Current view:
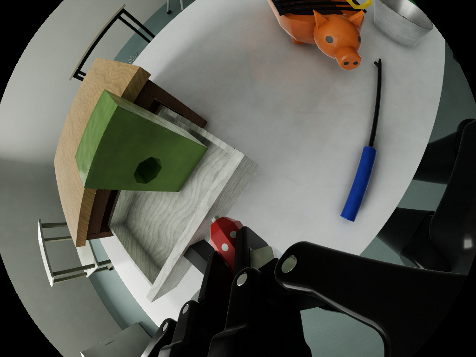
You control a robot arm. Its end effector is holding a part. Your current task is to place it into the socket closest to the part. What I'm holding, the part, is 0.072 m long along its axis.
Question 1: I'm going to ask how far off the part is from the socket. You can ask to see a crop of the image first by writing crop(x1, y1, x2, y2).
crop(110, 110, 280, 280)
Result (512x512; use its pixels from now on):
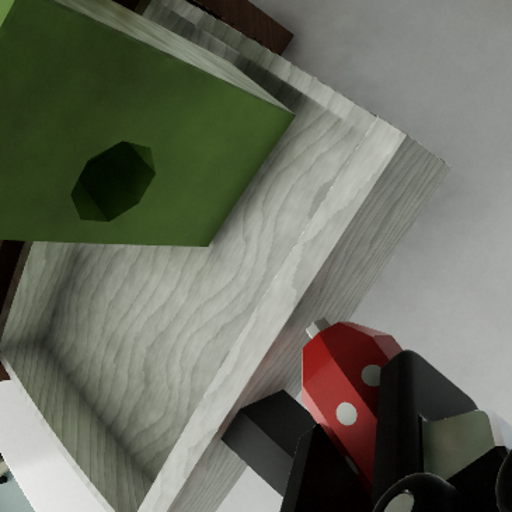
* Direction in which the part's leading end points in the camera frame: [-0.58, -0.68, 0.45]
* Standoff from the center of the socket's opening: 55 mm
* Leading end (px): (315, 324)
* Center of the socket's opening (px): (114, 183)
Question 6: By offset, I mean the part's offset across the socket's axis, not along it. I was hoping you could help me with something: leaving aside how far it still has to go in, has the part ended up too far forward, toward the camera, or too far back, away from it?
back
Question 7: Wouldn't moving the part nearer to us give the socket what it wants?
Yes
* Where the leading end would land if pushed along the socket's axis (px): (170, 177)
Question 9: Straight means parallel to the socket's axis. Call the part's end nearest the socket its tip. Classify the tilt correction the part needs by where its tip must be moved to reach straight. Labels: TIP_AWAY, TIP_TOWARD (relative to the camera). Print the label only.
TIP_TOWARD
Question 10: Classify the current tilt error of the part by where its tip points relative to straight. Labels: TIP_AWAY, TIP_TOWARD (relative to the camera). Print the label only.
TIP_AWAY
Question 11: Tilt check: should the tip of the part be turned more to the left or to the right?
left
